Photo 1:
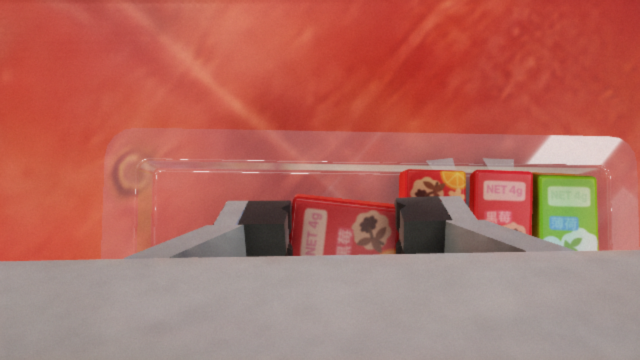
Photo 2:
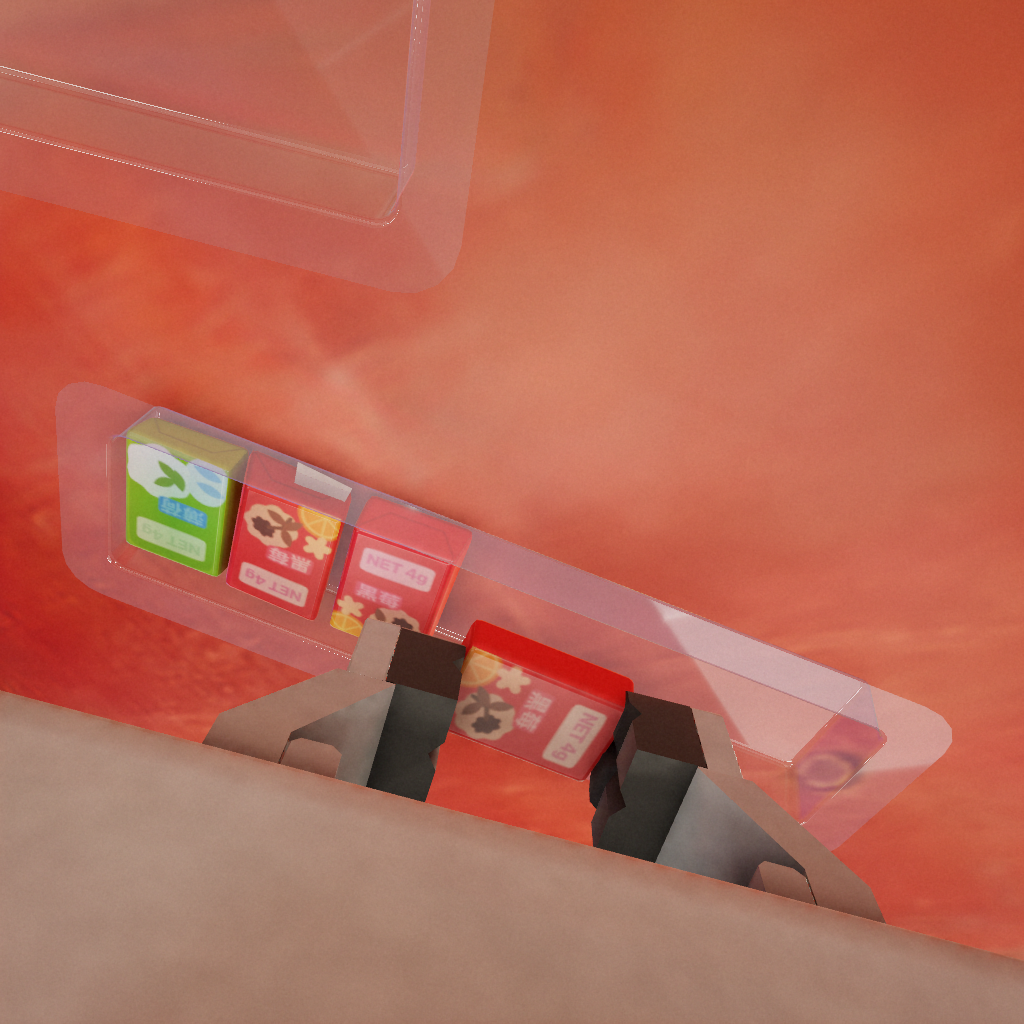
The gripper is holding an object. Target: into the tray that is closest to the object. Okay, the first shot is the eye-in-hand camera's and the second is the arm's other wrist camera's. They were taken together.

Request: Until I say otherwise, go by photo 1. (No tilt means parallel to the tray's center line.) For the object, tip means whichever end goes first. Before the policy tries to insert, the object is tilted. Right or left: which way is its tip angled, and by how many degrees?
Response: Right, 5 degrees

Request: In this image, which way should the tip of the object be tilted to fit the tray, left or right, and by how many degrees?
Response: Left, 5 degrees

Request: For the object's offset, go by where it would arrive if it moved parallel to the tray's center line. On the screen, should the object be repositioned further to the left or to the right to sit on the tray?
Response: It should be repositioned further to the right.

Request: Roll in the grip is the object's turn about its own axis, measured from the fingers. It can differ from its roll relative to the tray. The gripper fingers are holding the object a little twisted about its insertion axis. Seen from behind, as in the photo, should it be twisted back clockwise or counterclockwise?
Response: Counterclockwise

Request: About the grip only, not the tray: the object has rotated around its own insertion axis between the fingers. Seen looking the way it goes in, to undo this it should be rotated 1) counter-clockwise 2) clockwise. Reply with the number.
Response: 1

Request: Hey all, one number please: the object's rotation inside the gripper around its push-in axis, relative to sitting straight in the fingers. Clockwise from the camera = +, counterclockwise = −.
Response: 7°

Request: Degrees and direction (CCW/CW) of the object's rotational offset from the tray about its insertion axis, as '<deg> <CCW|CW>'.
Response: 5 CW

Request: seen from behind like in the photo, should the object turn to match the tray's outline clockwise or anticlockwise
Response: anticlockwise

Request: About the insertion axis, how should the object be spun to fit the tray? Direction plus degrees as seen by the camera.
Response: CCW 5°

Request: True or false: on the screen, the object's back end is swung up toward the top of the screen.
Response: False

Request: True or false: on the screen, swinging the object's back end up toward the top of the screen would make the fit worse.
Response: False

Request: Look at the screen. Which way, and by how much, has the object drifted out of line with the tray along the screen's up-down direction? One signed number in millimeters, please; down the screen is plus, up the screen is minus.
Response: +2.7 mm

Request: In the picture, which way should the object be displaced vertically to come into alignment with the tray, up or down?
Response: Up
